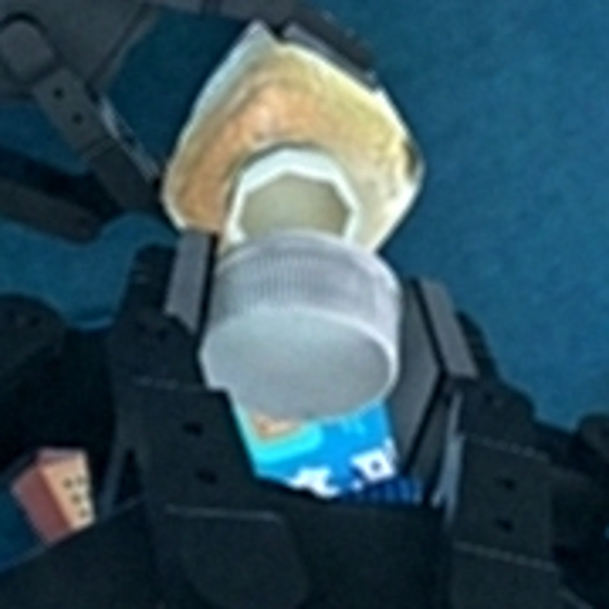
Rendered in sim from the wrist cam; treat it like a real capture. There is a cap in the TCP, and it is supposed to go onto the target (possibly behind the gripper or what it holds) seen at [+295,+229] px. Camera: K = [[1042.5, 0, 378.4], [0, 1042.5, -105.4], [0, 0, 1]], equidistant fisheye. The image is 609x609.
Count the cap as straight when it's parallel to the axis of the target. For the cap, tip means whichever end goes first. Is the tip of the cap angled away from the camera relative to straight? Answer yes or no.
no

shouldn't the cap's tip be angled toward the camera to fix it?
no

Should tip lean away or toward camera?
away

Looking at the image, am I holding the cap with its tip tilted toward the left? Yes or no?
No
